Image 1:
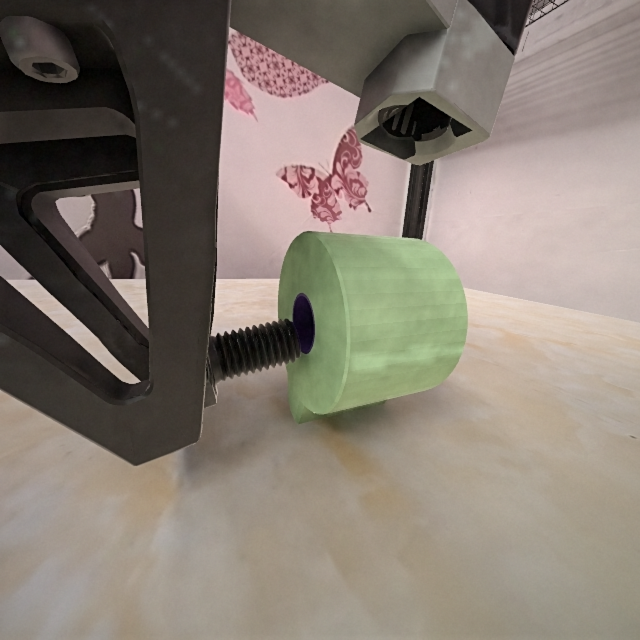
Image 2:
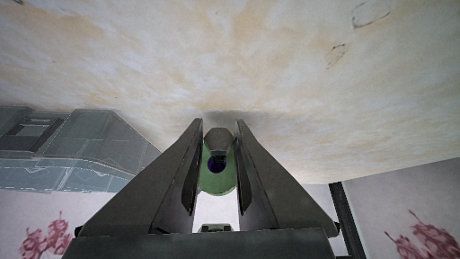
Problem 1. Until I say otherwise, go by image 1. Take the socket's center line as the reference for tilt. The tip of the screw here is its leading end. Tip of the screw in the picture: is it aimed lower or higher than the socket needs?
higher

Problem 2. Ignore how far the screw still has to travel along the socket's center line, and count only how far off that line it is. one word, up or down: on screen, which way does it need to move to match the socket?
up

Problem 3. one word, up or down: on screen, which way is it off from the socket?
down

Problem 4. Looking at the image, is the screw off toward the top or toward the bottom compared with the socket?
It's off toward the bottom of the image.

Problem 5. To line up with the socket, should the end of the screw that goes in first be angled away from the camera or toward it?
away

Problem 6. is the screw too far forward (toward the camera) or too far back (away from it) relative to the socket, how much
too far back, 5 mm

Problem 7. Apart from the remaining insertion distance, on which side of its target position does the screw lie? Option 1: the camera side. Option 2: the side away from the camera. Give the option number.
2

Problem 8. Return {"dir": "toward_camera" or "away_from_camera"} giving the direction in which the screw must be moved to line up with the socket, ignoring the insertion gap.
{"dir": "toward_camera"}
